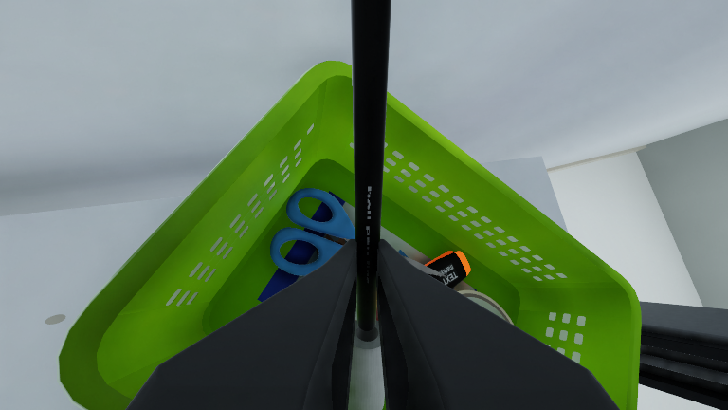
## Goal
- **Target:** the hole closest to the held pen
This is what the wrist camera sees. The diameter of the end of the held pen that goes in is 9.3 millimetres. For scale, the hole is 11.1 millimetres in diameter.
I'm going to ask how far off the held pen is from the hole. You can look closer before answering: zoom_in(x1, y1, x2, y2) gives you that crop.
zoom_in(300, 240, 430, 370)
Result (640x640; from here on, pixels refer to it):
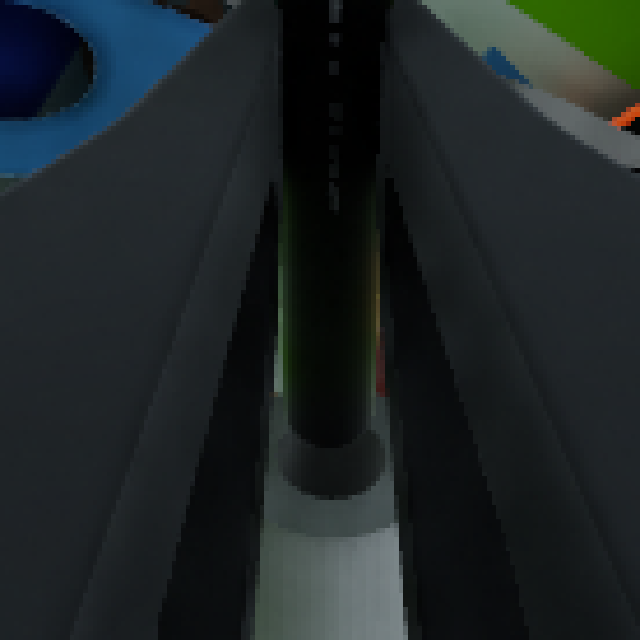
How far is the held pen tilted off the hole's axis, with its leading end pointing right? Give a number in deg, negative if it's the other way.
+1
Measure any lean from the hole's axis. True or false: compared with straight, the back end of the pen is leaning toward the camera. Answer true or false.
true
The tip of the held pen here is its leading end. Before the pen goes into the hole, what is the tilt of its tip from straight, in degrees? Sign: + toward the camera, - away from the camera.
-17°
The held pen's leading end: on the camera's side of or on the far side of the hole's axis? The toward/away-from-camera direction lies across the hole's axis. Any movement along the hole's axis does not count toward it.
Far side
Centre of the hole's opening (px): (331, 455)
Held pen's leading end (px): (328, 408)
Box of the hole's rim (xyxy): [275, 415, 386, 499]
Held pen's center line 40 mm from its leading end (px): (332, 127)
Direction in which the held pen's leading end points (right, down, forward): [0.00, 0.84, 0.54]
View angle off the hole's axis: 48 degrees
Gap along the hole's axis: 3.9 mm
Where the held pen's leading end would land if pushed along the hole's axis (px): (327, 440)
